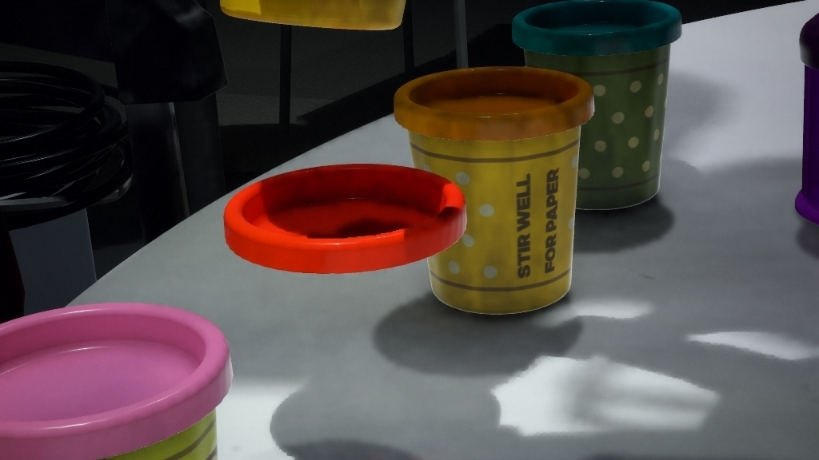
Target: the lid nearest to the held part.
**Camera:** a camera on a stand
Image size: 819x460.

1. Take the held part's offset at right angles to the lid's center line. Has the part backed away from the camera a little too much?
Yes
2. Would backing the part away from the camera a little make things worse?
Yes
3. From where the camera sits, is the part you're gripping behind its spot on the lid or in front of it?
Behind
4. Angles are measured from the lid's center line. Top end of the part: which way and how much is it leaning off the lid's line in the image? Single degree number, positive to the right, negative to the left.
9.6°
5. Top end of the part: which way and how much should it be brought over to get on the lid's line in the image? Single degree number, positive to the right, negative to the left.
-9.6°
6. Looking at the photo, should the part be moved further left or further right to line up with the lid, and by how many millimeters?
Further right, 4.2 mm
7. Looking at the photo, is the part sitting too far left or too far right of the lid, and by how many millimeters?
Too far left, 4.2 mm
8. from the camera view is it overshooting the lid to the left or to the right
to the left
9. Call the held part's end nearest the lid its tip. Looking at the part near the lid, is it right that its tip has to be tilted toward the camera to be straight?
No
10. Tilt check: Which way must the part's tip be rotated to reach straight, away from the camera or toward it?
The tip must be rotated 9.4° away from the camera.
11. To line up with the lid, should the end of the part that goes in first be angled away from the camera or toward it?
away
